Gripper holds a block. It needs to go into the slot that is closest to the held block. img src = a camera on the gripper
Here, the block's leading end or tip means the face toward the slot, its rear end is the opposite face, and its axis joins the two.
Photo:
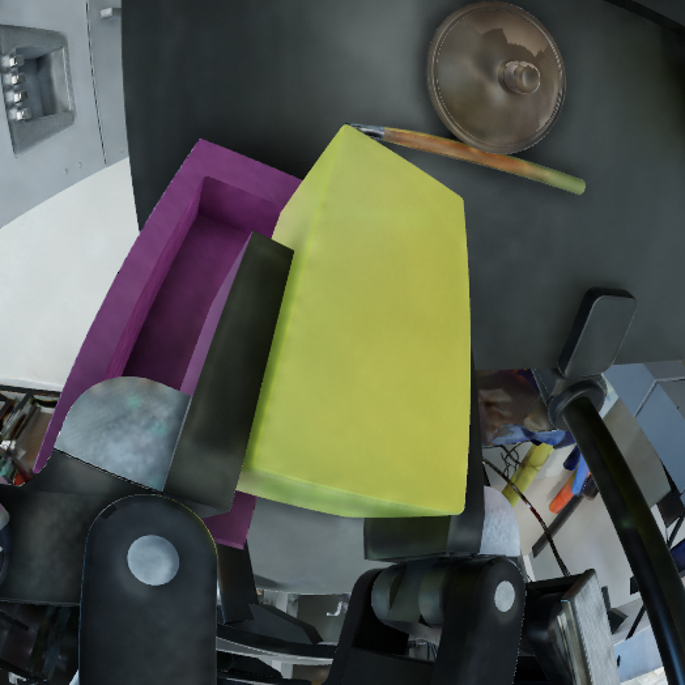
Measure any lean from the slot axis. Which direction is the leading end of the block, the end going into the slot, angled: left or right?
left
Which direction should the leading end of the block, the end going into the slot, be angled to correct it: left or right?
right
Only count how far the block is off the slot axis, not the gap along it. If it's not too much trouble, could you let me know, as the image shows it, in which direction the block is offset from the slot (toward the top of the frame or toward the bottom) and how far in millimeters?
Toward the bottom of the frame, 12 mm
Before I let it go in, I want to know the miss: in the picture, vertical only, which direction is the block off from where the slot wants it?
Down
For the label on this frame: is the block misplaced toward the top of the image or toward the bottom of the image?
Bottom
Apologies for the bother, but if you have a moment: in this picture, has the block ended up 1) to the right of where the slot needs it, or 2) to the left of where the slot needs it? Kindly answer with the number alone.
1
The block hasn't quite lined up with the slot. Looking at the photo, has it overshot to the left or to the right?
It has overshot to the right.
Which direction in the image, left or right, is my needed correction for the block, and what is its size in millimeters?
Left, 19 mm
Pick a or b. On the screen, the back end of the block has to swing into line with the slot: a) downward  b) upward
a
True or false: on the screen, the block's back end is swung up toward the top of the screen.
True
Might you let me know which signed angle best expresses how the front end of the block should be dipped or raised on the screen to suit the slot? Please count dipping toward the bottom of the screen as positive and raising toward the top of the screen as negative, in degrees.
-4°
